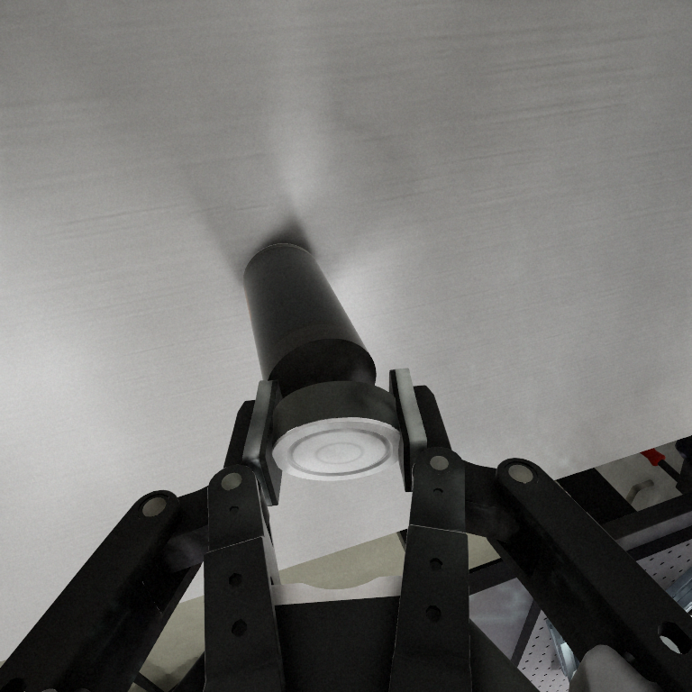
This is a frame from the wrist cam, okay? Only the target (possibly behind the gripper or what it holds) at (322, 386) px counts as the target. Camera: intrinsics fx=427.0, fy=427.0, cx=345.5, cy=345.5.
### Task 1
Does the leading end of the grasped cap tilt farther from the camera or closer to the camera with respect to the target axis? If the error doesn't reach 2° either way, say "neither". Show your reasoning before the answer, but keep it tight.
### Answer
Leading end at (336, 416)
10 mm back along its center line: (338, 445)
If it were straight, that would be at (345, 439)
The difference has a component of 4.8 px farther from the camera
At about 2.19 px/mm, that's 4.8 / 2.19 = 2.2 mm
Its rear end leans asin(2.2 / 10) = 13° that way, so its leading end points closer to the camera
=> closer
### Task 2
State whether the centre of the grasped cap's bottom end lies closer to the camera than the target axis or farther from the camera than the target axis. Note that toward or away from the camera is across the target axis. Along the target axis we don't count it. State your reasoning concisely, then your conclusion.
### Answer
Leading end at (336, 416), target at (322, 386)
Gap along the axis ≈ 18.0 mm
Pushed straight on, it lands at (323, 382)
Its miss has a component of 3.2 px closer to the camera
Scale that way ≈ 2.12 px/mm
Offset = 3.2 / 2.12 = 1.5 mm
=> closer
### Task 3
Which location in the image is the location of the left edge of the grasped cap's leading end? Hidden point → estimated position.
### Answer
(275, 426)
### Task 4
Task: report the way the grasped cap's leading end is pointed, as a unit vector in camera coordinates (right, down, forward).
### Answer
[-0.08, -0.77, 0.63]
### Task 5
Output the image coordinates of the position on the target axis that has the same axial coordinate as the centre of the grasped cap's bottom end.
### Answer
(336, 420)
